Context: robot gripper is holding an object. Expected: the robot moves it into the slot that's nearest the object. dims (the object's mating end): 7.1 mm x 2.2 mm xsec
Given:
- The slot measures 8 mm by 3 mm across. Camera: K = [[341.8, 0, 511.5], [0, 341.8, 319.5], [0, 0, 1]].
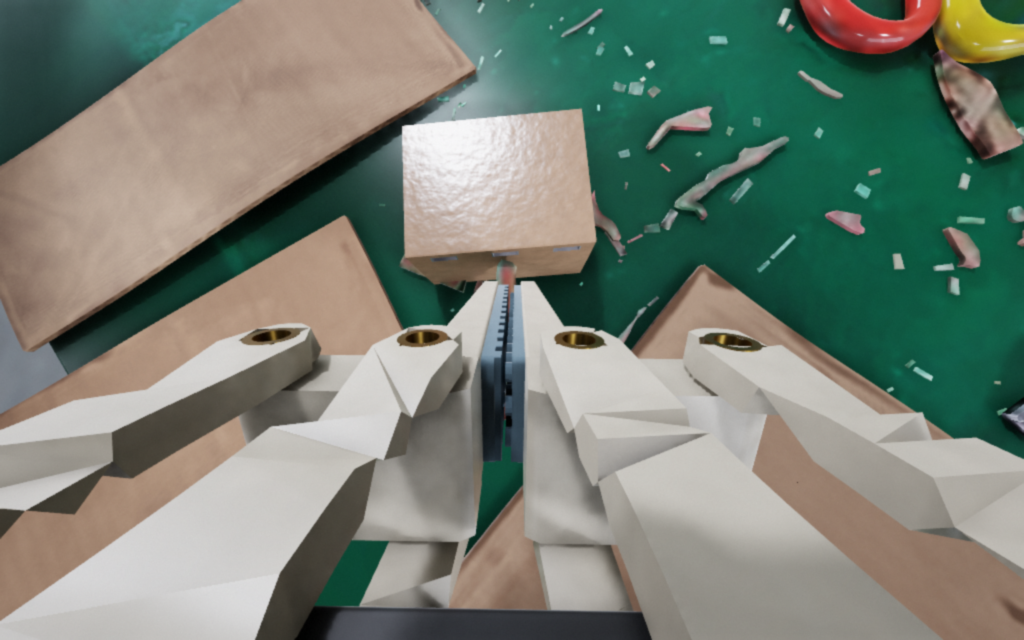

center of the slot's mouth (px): (505, 254)
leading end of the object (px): (505, 260)
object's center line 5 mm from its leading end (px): (506, 274)
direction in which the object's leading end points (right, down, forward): [-0.05, -0.97, 0.24]
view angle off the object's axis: 66°
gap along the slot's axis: 1.5 mm
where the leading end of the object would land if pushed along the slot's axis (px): (505, 256)
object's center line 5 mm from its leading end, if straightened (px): (506, 274)
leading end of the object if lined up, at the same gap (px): (505, 258)
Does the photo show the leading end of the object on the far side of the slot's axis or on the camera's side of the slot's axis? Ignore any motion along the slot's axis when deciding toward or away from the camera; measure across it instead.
far side
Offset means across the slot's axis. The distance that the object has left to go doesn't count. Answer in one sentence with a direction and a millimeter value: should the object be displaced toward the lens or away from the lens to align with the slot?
It should be displaced 2.1 mm toward the lens.
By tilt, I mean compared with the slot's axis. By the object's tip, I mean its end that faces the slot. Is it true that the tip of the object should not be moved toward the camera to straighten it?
No
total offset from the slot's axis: 2.1 mm
